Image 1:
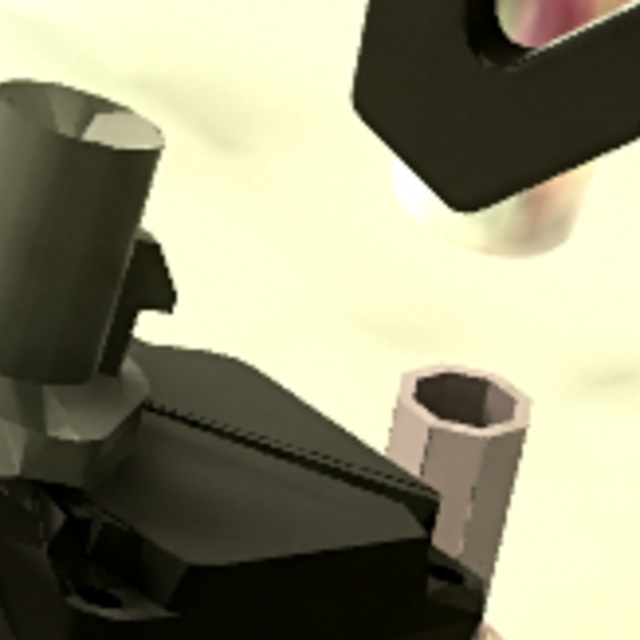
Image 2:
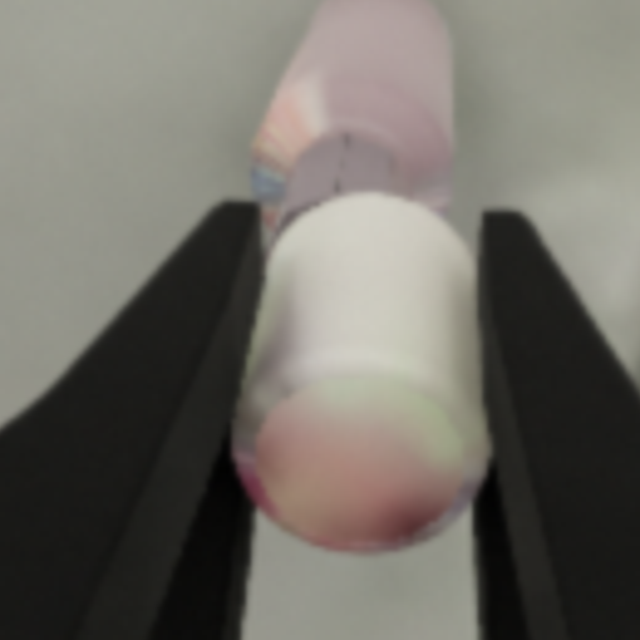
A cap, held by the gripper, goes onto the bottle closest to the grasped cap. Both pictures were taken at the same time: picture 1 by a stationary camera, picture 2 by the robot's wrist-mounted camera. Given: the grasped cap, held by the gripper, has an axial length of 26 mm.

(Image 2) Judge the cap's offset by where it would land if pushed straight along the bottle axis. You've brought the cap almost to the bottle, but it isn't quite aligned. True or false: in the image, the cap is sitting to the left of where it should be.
False
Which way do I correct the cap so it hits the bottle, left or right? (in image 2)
left
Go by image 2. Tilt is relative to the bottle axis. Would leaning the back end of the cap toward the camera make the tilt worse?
No
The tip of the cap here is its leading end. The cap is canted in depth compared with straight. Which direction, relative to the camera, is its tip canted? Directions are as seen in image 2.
Toward the camera
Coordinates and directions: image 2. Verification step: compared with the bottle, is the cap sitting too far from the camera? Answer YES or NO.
NO
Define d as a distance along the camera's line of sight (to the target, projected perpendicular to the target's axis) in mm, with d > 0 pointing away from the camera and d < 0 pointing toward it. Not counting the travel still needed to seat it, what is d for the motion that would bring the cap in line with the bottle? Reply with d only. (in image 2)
4.6
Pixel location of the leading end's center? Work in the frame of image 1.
(480, 209)
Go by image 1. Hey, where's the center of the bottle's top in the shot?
(465, 399)
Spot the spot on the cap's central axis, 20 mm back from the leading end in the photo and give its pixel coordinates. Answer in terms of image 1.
(553, 11)
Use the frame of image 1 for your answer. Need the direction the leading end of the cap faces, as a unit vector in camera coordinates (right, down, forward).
[-0.27, 0.71, 0.65]
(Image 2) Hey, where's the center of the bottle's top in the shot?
(334, 263)
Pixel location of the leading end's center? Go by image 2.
(371, 281)
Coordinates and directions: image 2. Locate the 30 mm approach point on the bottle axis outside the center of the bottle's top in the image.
(306, 398)
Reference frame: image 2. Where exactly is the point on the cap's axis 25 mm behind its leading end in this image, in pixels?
(360, 455)
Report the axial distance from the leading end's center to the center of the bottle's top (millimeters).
15.7 mm
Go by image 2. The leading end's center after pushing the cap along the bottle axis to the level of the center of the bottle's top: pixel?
(379, 222)
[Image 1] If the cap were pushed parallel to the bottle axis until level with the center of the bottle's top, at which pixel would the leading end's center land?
(446, 366)
